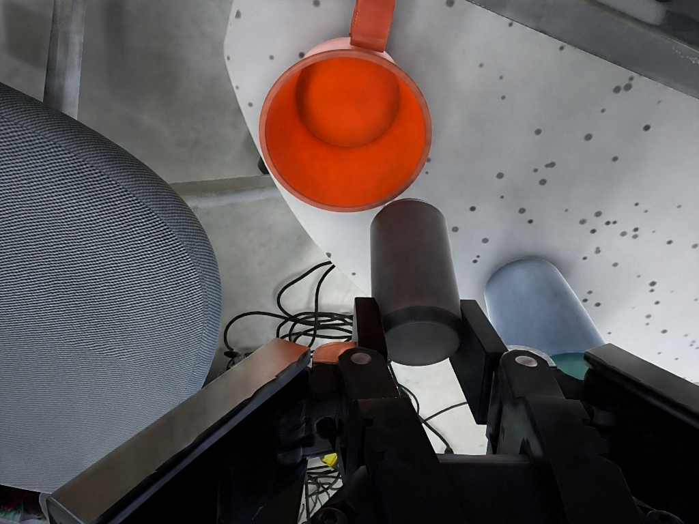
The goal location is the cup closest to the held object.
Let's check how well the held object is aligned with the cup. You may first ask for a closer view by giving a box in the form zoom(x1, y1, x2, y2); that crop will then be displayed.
zoom(170, 0, 590, 420)
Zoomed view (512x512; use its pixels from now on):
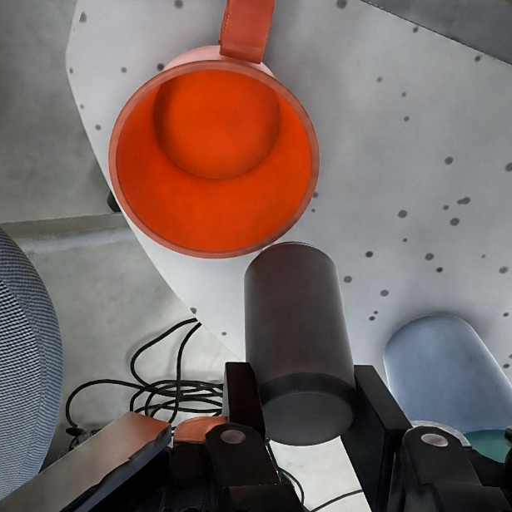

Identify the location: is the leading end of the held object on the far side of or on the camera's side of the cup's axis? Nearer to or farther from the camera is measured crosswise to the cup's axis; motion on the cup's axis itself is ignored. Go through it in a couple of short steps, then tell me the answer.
Leading end at [289, 271], cup at [213, 170]
Gap along the axis ≈ 3.1 mm
Pushed straight in, it lands at [289, 266]
Its miss has a component of 100.5 px away from the camera
Scale that way ≈ 3.05 px/mm
Offset = 100.5 / 3.05 = 33.0 mm
=> Far side

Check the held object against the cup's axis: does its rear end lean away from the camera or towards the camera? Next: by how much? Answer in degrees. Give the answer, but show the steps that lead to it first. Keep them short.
Leading end at [289, 271]
50 mm back along its center line: [302, 407]
If it were straight, that would be at [304, 386]
The difference has a component of 22.1 px away from the camera
At about 2.95 px/mm, that's 22.1 / 2.95 = 7.5 mm
Its rear end leans asin(7.5 / 50) = 9° that way, so its leading end points towards the camera
=> Away, 9 deg
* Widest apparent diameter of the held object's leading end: 83 px
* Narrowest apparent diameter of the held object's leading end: 61 px
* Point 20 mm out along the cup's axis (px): [212, 204]
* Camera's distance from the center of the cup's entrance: 18.4 cm
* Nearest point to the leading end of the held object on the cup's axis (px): [213, 175]
